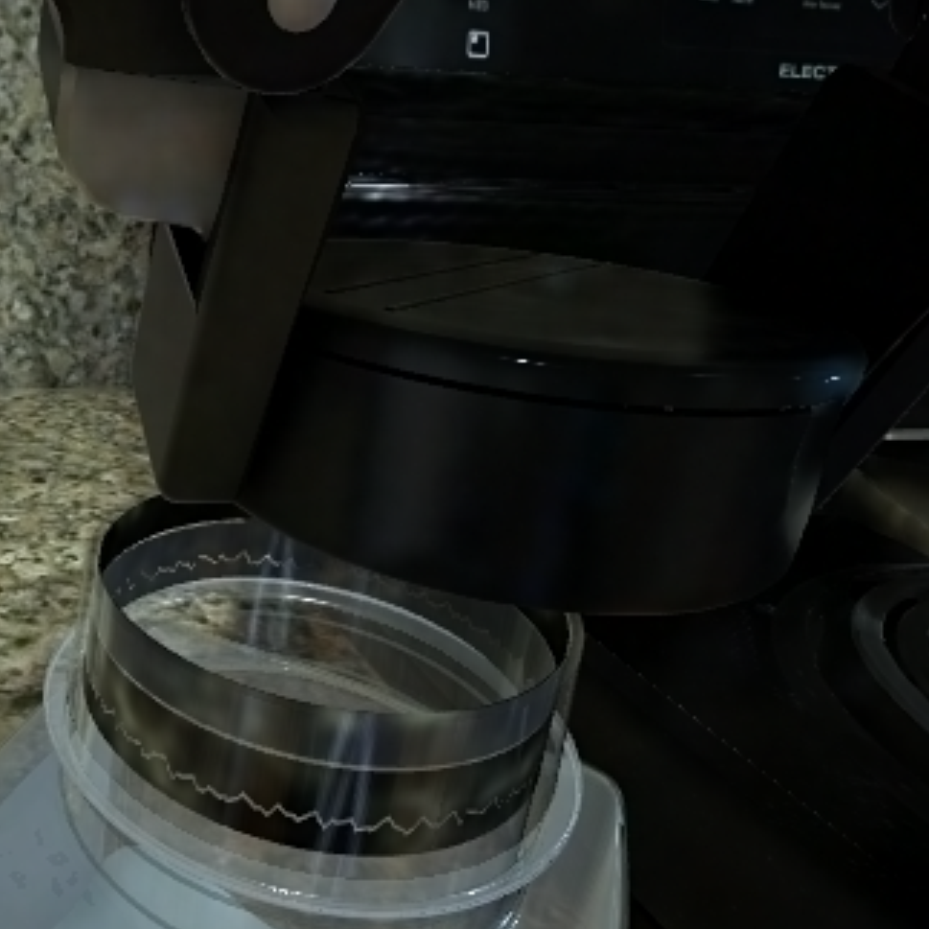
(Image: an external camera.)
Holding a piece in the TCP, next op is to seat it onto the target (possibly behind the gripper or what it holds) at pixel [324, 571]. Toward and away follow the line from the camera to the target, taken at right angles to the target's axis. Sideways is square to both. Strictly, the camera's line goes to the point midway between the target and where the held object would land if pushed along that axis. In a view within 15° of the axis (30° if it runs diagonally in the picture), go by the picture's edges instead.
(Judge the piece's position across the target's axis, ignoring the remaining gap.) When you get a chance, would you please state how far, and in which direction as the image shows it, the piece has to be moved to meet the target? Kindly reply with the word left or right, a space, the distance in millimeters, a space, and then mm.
left 12 mm
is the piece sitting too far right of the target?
yes
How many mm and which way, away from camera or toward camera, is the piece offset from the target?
8 mm away from the camera.
